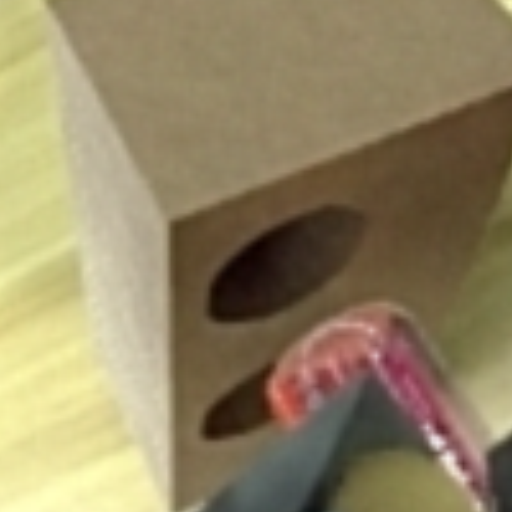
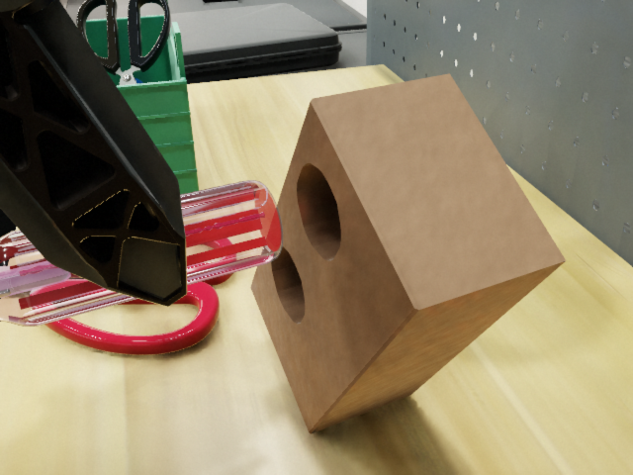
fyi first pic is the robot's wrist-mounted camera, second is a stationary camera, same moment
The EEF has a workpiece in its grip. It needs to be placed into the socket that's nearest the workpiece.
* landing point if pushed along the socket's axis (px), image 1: (283, 264)
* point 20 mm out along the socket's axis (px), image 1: (361, 384)
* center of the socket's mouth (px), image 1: (288, 266)
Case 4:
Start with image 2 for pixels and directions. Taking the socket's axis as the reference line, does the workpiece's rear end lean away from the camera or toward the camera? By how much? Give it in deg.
0°
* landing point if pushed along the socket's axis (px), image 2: (317, 206)
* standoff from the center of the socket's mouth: 14 mm
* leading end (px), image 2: (270, 218)
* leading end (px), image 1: (332, 344)
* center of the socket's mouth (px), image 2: (318, 212)
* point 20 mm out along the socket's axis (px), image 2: (248, 230)
